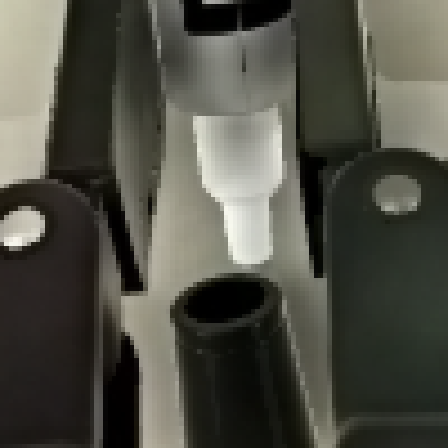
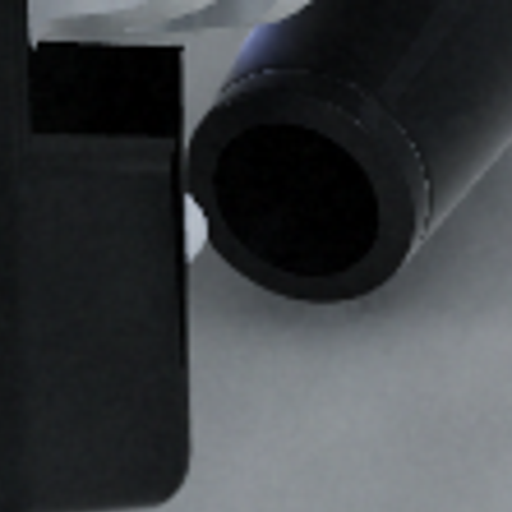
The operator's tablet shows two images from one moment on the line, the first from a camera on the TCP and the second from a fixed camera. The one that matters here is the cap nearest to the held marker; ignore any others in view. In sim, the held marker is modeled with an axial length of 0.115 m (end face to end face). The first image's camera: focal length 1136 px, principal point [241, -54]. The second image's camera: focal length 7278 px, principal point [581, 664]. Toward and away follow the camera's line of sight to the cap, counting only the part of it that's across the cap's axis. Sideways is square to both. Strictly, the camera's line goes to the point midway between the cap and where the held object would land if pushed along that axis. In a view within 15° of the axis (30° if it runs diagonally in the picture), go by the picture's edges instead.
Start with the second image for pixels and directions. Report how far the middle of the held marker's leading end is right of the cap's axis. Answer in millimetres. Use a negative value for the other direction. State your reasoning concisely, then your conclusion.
Leading end at [175, 215], cap at [296, 199]
Gap along the axis ≈ 6.8 mm
Pushed straight in, it lands at [216, 160]
Its miss has a component of 88.2 px left
Scale that way ≈ 16.17 px/mm
Offset = 88.2 / 16.17 = 5.5 mm
Answer: -5.5

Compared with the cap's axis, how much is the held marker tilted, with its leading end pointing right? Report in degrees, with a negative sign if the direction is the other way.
6

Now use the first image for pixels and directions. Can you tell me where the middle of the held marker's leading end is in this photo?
[252, 260]

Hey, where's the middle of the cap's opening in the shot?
[225, 300]

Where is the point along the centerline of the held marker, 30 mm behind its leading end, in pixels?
[228, 45]

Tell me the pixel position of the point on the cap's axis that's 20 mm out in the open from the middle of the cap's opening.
[201, 161]

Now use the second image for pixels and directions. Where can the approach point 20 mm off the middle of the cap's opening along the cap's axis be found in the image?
[175, 367]

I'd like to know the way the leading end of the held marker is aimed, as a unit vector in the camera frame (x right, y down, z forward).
[0.40, -0.48, 0.78]

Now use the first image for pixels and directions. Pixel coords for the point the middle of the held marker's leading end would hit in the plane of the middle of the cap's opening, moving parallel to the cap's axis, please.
[259, 308]

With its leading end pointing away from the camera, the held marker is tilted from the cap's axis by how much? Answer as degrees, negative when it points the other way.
5
